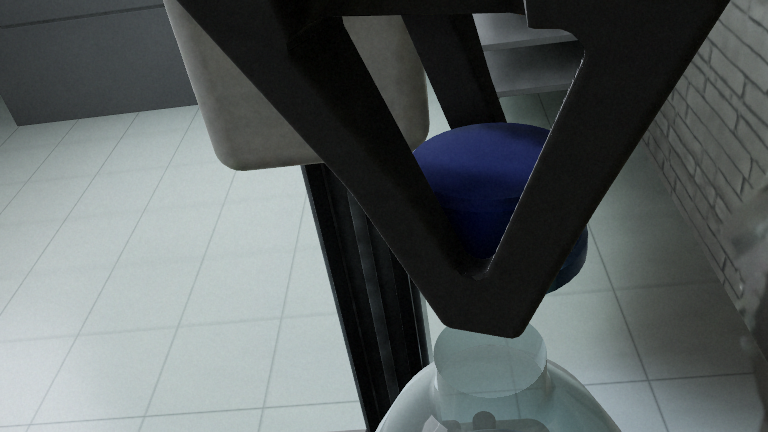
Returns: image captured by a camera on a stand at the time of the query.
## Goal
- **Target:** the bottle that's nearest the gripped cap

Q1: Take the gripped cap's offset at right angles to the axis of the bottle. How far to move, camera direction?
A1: 1.3 mm away from the camera.

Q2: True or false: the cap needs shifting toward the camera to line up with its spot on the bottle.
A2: False

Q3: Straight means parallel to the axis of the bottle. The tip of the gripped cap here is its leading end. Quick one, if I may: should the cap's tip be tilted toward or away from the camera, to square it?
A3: Away

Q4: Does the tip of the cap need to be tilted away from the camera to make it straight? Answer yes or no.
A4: yes

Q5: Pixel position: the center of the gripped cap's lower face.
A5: (494, 246)

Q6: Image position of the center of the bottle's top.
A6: (489, 351)

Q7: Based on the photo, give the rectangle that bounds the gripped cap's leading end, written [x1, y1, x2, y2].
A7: [406, 200, 586, 303]

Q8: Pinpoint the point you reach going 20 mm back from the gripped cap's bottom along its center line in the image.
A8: (491, 157)

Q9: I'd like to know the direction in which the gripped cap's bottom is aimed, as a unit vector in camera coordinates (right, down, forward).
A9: [0.12, 0.84, 0.52]

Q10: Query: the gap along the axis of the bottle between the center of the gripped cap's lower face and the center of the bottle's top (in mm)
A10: 32.8 mm

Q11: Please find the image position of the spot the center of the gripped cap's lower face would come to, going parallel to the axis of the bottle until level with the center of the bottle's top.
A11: (499, 355)

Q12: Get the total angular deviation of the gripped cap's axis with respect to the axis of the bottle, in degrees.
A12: 5 deg
